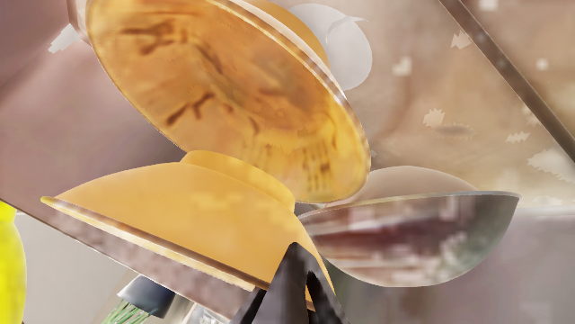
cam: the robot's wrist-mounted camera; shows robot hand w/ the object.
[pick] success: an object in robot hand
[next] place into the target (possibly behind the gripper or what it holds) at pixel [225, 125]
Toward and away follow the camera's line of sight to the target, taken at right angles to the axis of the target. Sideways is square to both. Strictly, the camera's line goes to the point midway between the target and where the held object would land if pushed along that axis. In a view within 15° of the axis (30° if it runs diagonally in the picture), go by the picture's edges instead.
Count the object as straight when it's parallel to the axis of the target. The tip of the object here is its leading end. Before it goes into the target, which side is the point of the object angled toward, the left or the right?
It's angled toward the left.

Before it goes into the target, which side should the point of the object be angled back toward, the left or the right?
It should be angled back toward the right.

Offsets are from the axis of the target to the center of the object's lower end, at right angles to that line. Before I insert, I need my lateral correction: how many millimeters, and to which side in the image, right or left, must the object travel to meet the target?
29 mm, left
